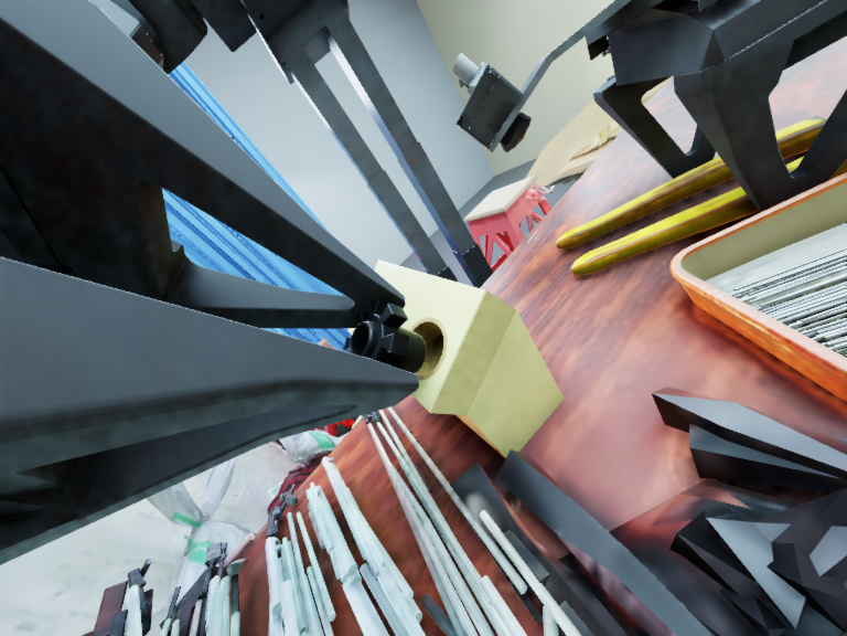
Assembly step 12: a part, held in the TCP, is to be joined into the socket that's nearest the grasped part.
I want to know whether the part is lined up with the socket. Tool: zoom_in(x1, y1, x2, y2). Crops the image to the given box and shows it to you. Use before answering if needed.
zoom_in(330, 290, 450, 410)
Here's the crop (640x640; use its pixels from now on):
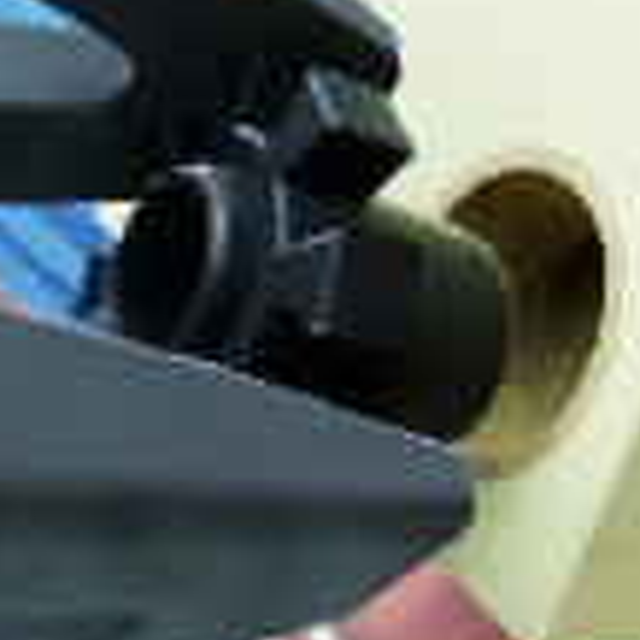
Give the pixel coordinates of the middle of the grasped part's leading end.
(445, 344)
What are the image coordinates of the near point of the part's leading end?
(519, 367)
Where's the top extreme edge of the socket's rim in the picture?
(535, 166)
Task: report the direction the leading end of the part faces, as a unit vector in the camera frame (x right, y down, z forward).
[0.72, 0.28, 0.63]
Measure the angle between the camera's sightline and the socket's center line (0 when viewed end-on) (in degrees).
48
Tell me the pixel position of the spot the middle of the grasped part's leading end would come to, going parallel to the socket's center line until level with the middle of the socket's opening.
(475, 353)
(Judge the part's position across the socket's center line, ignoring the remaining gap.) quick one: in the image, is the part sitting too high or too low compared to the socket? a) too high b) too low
b
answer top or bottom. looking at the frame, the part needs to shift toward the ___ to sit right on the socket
top
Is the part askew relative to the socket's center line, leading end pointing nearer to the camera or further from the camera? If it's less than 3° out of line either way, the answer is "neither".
neither
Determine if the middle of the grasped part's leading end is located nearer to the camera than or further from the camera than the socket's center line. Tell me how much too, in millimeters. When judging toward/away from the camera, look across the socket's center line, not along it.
0.8 mm further
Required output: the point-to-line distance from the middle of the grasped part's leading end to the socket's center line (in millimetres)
3.1
